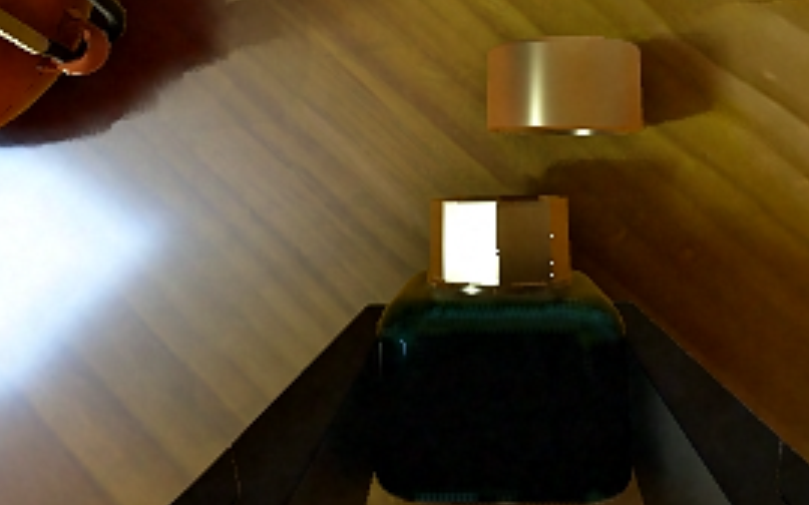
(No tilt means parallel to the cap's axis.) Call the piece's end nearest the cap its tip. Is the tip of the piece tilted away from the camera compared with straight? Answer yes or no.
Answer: yes
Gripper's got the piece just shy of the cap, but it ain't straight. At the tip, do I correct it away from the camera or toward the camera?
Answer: Toward
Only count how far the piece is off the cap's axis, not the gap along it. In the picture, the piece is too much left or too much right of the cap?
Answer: Too much left
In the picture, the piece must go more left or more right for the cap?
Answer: More right
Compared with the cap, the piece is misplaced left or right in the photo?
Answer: Left
